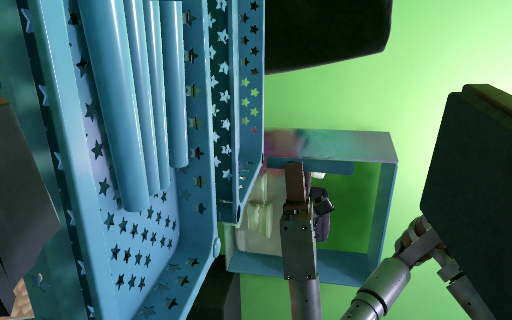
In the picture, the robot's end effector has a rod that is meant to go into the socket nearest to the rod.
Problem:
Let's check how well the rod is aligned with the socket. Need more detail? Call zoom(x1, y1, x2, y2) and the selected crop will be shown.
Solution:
zoom(240, 120, 340, 220)
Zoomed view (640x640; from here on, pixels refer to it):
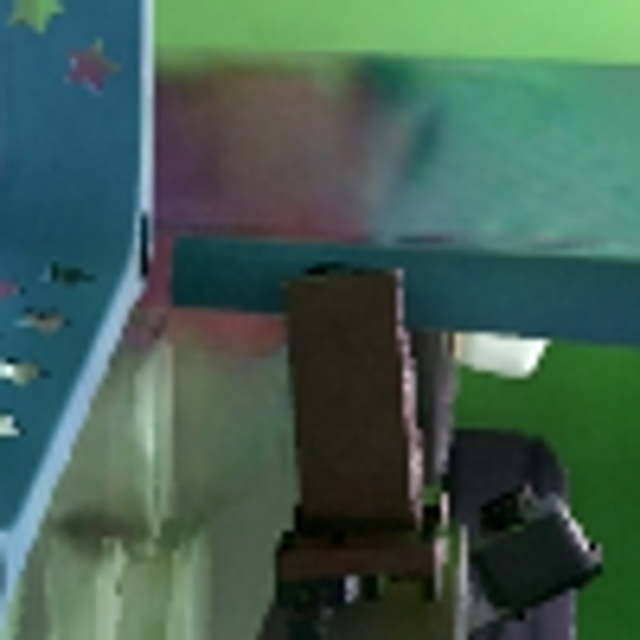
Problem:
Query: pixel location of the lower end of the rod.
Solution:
[171, 270]
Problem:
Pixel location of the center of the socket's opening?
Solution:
[144, 245]
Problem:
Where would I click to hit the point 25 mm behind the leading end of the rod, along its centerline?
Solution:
[274, 278]
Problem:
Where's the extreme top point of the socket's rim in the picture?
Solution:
[147, 204]
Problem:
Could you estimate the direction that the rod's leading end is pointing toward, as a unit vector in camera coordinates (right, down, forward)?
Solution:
[-0.99, -0.07, 0.15]
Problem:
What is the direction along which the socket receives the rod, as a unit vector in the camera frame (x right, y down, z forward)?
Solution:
[-0.98, -0.07, 0.16]
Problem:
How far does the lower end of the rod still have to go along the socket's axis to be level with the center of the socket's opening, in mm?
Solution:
4.8 mm
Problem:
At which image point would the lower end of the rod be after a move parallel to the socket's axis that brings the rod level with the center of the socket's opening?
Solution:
[151, 269]
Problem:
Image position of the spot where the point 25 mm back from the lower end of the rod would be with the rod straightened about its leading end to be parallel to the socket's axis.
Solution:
[273, 277]
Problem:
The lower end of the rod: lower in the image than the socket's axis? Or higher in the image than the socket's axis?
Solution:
lower
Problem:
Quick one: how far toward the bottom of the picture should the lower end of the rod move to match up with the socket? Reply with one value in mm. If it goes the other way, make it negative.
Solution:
-5.5
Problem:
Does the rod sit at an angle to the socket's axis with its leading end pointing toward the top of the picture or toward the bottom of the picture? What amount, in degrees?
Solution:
0 degrees
